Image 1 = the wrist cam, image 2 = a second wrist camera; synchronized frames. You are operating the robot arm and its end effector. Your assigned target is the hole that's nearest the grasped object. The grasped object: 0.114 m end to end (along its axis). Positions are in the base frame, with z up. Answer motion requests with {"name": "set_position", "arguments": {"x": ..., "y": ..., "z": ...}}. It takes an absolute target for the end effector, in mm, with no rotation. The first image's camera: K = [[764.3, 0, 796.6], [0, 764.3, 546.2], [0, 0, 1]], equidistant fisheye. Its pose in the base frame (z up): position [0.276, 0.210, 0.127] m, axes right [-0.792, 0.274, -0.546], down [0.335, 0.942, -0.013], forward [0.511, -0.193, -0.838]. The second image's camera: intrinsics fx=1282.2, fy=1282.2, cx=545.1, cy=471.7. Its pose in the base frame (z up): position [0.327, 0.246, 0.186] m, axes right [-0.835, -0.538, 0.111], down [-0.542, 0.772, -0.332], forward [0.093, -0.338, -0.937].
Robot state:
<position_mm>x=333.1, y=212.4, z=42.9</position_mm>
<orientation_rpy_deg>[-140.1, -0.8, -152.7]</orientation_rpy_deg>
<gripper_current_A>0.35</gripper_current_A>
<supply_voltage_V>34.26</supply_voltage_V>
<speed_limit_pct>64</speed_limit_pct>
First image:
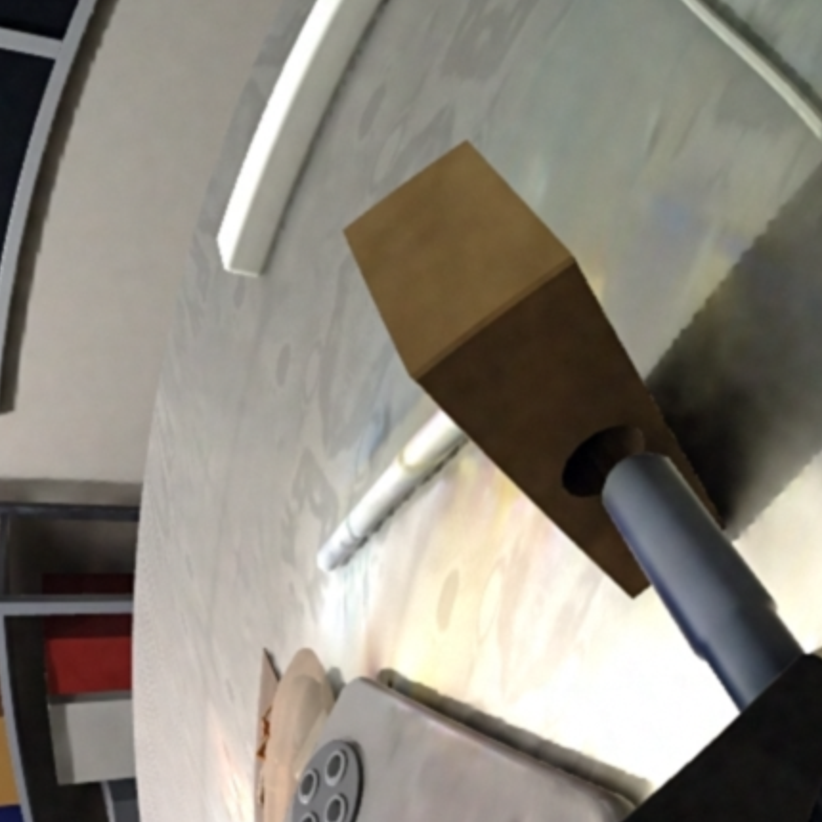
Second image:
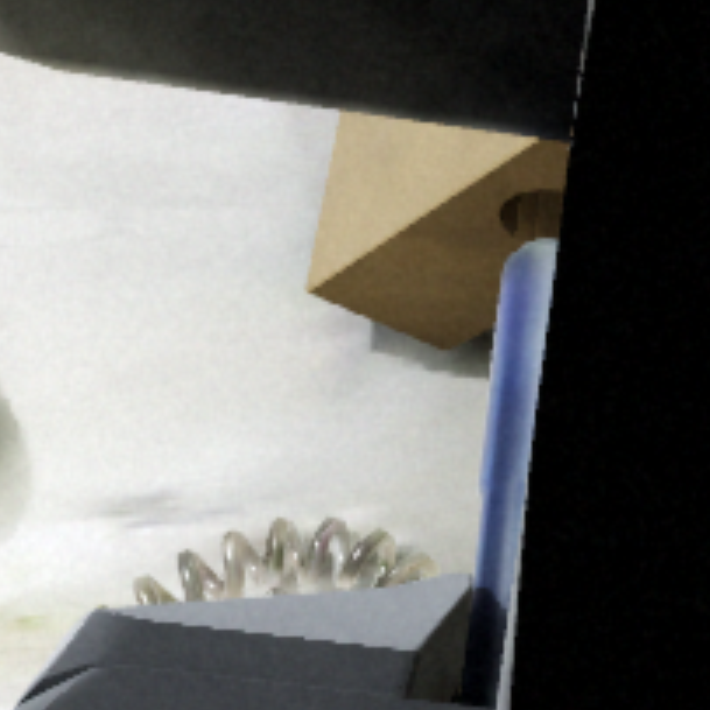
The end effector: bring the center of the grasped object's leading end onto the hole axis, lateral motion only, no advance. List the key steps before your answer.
Now at x=333.1, y=212.4, z=42.9
Move by x=0.2, y=0.1, z=4.2
x: 333.1 + 0.2 = 333.3
y: 212.4 + 0.1 = 212.5
z: 42.9 + 4.2 = 47.1
Final answer: {"name": "set_position", "arguments": {"x": 333.3, "y": 212.5, "z": 47.1}}

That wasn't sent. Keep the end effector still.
{"name": "set_position", "arguments": {"x": 333.1, "y": 212.4, "z": 42.9}}
